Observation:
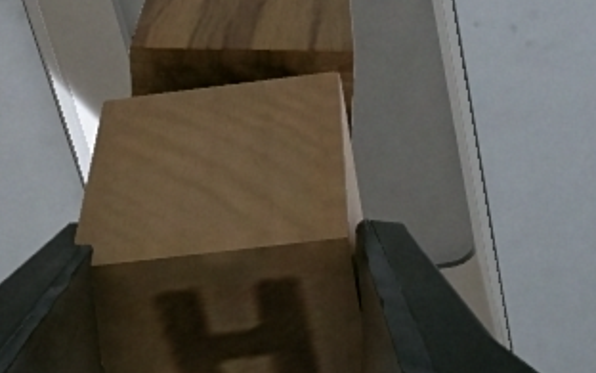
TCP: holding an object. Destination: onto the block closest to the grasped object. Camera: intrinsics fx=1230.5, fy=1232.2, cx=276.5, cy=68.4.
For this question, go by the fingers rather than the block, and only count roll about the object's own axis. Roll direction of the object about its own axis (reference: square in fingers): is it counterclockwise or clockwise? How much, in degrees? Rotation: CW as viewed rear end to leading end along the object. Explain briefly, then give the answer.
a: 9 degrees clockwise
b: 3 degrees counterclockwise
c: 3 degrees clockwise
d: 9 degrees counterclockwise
Across its leading end, its midline runs from (129, 189) to (354, 162)
Square in the fingers, that would run from (126, 174) to (354, 176)
So it's rolled about 9° counterclockwise
Answer: d
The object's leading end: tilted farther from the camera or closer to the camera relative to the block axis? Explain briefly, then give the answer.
If it were straight, the object would be seen about 30° from end-on
It's seen about 40° from end-on
Its rear end leans 40 - 30 = 10° farther from the camera, so its leading end points closer to the camera
Answer: closer
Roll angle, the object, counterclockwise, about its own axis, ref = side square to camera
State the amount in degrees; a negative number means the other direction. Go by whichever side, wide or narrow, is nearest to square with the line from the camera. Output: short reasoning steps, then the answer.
Across its leading end, its midline runs from (129, 189) to (354, 162)
Square to the camera, that would run from (126, 170) to (354, 181)
So it's rolled about 12° counterclockwise
Answer: 12
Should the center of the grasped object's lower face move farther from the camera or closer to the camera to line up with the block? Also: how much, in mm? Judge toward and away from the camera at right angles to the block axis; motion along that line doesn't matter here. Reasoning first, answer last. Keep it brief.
Leading end at (240, 175), block at (242, 148)
Gap along the axis ≈ 5.7 mm
Pushed straight on, it lands at (242, 154)
Its miss has a component of 5.2 px farther from the camera
Scale that way ≈ 6.58 px/mm
Offset = 5.2 / 6.58 = 0.8 mm
Answer: 0.8 mm closer
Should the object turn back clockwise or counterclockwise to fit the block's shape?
clockwise
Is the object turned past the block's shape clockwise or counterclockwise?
counterclockwise
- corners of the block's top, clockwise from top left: (127, 45), (356, 49), (348, 244), (136, 240)
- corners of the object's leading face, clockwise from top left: (101, 98), (339, 69), (367, 246), (153, 270)
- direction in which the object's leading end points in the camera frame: [0.01, -0.58, 0.82]
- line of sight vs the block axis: 29 degrees
